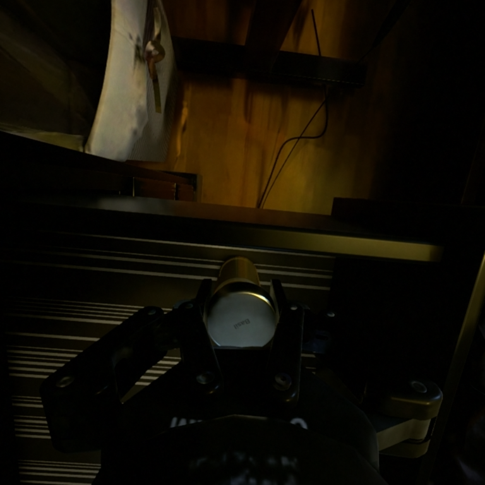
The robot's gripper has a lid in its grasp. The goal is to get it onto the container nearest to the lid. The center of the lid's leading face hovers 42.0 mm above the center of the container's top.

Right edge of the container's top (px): (263, 302)
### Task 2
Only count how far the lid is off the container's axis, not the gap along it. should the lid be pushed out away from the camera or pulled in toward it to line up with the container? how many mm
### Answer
pushed out away from the camera, 13.7 mm
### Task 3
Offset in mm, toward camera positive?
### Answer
13.7 mm
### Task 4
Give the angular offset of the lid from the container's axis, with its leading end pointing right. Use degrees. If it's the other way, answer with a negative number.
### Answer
0
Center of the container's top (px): (237, 303)
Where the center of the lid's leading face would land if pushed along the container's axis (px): (240, 287)
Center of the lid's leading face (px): (241, 311)
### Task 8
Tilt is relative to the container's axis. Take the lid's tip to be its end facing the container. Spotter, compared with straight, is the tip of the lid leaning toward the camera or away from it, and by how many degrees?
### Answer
Toward the camera, 6°
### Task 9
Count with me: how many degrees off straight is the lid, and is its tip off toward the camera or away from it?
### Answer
6 degrees, toward the camera.
